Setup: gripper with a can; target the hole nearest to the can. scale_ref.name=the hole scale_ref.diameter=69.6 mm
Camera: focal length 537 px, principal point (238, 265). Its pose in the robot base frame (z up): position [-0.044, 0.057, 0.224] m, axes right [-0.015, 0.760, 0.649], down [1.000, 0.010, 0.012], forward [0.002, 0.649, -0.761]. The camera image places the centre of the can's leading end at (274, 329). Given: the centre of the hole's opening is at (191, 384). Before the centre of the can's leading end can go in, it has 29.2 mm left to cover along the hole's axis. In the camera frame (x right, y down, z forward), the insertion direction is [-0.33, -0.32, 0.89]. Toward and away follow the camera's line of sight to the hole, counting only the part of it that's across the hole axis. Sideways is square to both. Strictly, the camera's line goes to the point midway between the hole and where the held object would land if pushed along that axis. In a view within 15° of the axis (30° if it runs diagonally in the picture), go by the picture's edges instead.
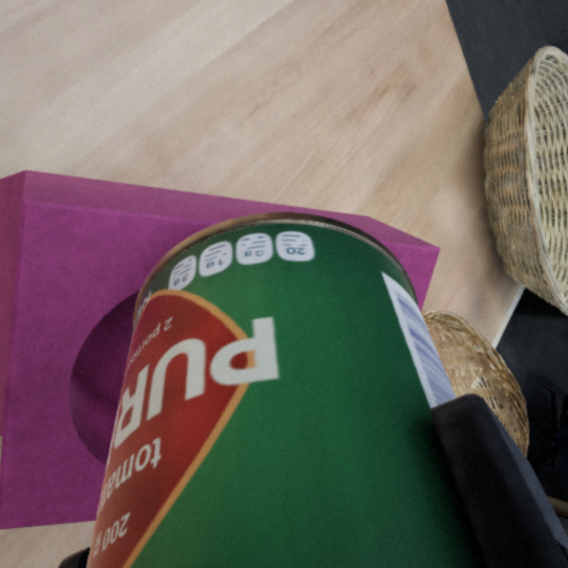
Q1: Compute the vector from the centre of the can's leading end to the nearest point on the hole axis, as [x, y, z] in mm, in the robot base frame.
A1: [29.8, -5.9, -12.6]
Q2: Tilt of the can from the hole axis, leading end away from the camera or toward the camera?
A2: toward
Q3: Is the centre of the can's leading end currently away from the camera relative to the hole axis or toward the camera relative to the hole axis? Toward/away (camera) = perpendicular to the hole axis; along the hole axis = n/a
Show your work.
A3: Leading end at (274, 329), hole at (191, 384)
Gap along the axis ≈ 29.2 mm
Pushed straight in, it lands at (235, 285)
Its miss has a component of 57.7 px toward the camera
Scale that way ≈ 2.93 px/mm
Offset = 57.7 / 2.93 = 19.7 mm
Answer: toward
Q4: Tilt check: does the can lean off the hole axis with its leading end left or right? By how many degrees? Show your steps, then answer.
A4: Leading end at (274, 329)
50 mm back along its center line: (294, 542)
If it were straight, that would be at (398, 465)
The difference has a component of 127.3 px left
At about 6.25 px/mm, that's 127.3 / 6.25 = 20.4 mm
Its back end leans asin(20.4 / 50) = 24° that way, so its leading end points right
Answer: right, 24 degrees
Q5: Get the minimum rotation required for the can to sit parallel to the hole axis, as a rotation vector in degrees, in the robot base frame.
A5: [-14, -21, -3]
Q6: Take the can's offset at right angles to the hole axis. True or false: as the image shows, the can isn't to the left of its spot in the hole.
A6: True
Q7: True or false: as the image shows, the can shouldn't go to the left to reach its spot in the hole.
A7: False
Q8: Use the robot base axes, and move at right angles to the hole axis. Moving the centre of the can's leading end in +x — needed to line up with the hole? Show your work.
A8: Move right ≈ -26.4 mm, along [-0.55, 0.70, 0.45]
Move away from the camera ≈ 19.7 mm, along [0.77, 0.64, -0.04]
x: -26.4 × -0.55 + 19.7 × 0.77 = 29.7 mm
Answer: yes
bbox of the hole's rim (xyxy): [69, 274, 297, 481]
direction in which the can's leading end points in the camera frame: [-0.02, -0.61, 0.79]
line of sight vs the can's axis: 45 degrees
